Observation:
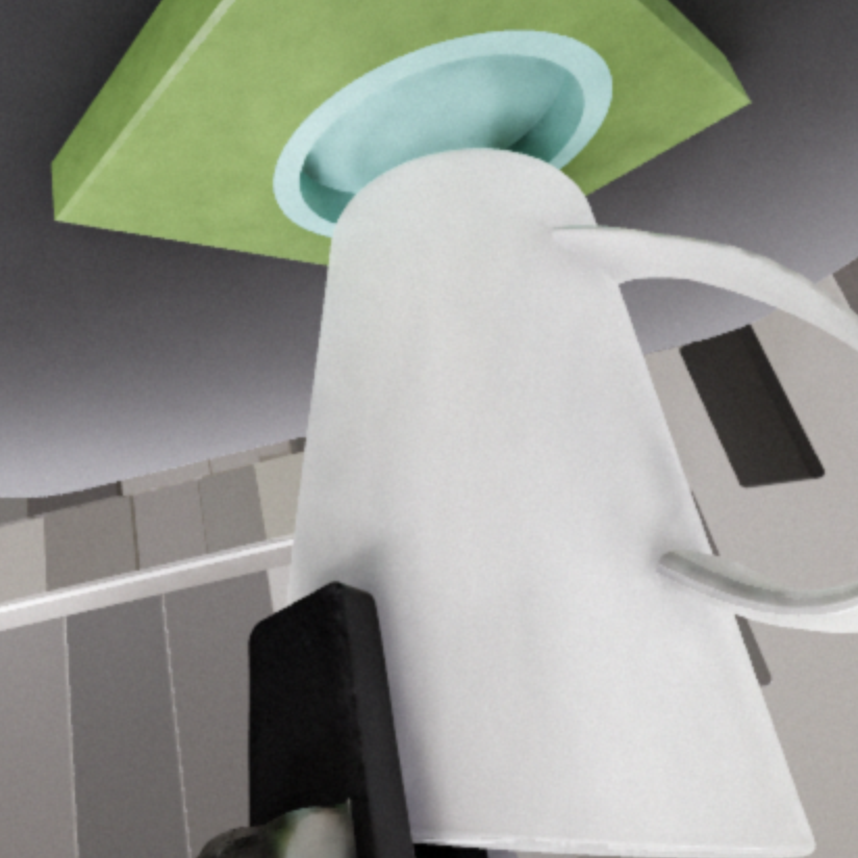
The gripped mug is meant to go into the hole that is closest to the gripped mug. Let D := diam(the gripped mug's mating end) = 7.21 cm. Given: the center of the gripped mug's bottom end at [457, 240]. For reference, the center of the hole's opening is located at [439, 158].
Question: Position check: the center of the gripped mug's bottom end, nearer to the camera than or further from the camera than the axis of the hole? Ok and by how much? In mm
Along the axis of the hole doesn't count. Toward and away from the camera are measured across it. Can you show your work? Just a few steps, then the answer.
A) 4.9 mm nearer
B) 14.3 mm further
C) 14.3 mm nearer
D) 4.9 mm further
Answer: Leading end at [457, 240], hole at [439, 158]
Gap along the axis ≈ 18.3 mm
Pushed straight in, it lands at [439, 184]
Its miss has a component of 24.9 px further from the camera
Scale that way ≈ 1.74 px/mm
Offset = 24.9 / 1.74 = 14.3 mm
Final answer: B

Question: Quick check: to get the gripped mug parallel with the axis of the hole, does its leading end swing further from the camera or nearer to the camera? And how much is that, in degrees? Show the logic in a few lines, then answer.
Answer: If it were straight, the gripped mug would be seen about 67° from end-on
It's seen about 50° from end-on
Its back end leans 67 - 50 = 17° nearer to the camera, so its leading end points further from the camera
Final answer: 17 degrees nearer

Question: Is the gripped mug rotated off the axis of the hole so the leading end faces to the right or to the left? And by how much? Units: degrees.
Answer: 9 degrees right

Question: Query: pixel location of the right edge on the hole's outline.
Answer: [584, 107]

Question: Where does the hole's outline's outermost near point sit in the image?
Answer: [412, 72]

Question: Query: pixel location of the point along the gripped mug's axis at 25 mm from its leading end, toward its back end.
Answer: [464, 314]

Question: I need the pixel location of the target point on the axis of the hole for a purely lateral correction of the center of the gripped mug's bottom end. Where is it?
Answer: [458, 217]

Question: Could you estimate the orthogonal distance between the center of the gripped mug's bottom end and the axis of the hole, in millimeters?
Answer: 14.5
